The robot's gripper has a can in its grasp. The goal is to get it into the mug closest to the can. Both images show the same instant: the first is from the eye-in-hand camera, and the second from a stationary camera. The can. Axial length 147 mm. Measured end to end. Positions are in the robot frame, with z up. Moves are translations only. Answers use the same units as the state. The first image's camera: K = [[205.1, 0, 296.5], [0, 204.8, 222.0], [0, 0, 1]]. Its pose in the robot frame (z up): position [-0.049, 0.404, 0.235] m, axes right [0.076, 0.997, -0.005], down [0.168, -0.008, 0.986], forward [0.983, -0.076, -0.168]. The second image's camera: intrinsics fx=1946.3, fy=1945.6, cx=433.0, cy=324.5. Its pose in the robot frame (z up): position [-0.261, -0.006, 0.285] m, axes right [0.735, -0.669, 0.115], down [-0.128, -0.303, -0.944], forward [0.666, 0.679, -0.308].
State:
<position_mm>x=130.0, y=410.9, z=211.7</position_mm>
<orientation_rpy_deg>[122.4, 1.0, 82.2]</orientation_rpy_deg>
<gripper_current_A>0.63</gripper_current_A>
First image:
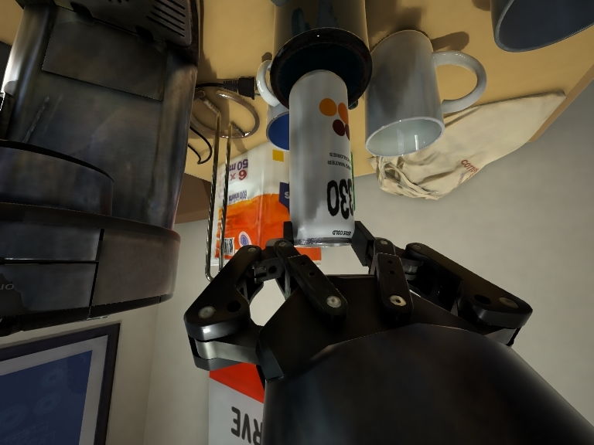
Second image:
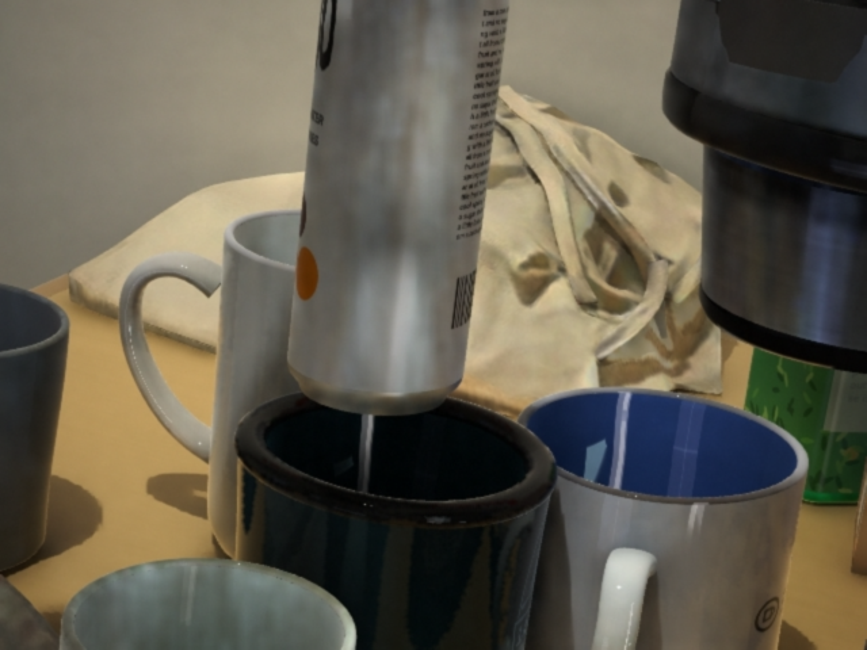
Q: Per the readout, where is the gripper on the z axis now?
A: 211.7
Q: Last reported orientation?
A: [122.4, 1.0, 82.2]
